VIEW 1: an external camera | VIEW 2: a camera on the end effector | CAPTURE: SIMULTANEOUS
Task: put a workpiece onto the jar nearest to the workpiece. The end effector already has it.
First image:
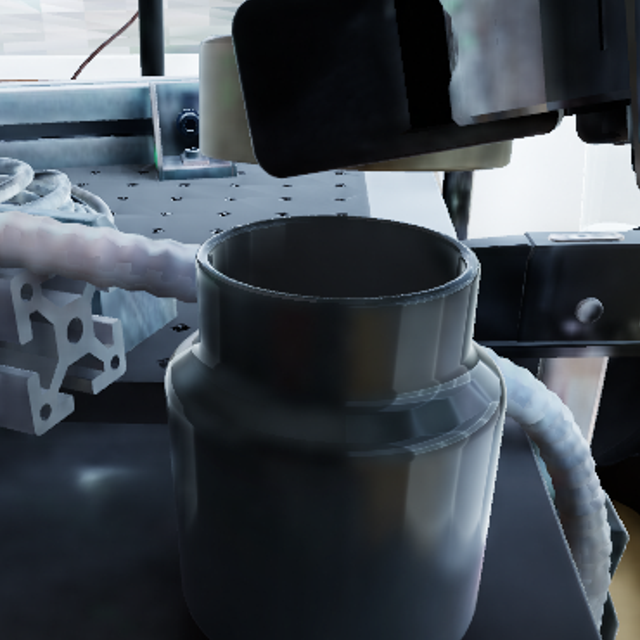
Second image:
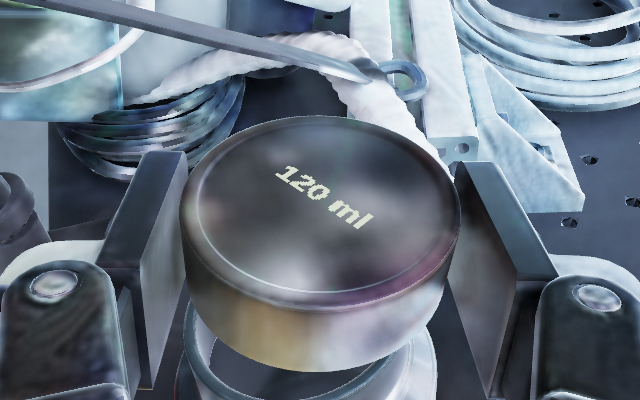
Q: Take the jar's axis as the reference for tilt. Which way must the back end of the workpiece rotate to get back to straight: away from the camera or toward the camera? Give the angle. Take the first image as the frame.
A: Toward the camera, 8°
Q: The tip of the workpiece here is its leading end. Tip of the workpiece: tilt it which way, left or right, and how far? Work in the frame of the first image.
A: 2° to the right
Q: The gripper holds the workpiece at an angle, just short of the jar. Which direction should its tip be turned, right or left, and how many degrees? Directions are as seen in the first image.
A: Right, 2 degrees
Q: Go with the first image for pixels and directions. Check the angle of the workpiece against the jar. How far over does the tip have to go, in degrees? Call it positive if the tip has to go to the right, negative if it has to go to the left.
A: +2°
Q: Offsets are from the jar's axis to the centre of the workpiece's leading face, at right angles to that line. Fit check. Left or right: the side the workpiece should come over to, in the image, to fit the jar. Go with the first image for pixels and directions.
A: Left
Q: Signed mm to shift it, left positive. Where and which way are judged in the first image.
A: 2.0 mm
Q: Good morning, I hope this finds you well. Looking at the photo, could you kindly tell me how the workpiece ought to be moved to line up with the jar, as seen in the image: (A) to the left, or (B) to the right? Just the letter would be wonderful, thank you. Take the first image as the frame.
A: A
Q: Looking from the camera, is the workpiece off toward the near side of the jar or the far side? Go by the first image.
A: Far side
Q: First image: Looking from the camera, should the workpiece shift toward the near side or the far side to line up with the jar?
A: Near side
